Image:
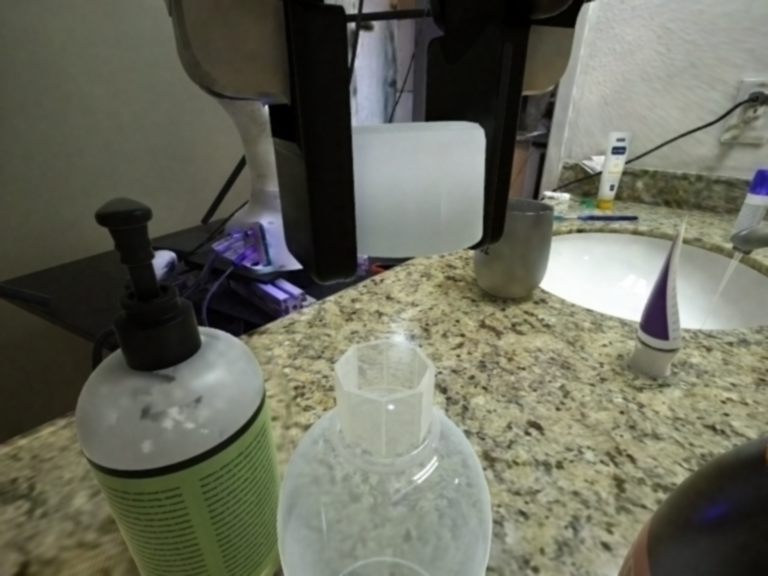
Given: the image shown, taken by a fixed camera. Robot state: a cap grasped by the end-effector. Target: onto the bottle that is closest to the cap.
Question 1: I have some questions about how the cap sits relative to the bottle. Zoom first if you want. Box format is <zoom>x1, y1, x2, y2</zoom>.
<zoom>210, 90, 650, 530</zoom>
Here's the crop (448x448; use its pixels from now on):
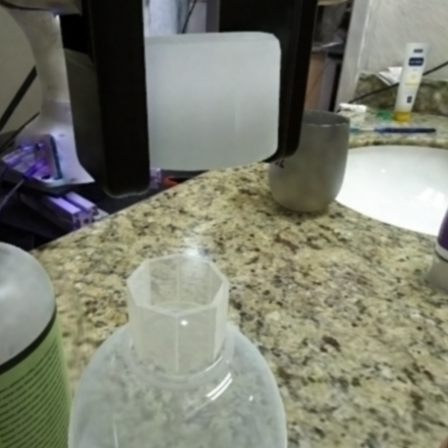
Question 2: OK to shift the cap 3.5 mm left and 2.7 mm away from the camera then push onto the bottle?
No. Tilt the cap's upper end 2 degrees right and 4 degrees toward the camera, pivoting on its bottom. Then make that move, and slide it straight on.
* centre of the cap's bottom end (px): [196, 148]
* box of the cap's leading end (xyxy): [118, 132, 276, 171]
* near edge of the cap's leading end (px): [198, 171]
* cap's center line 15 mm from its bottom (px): [195, 62]
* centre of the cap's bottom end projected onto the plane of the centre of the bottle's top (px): [193, 289]
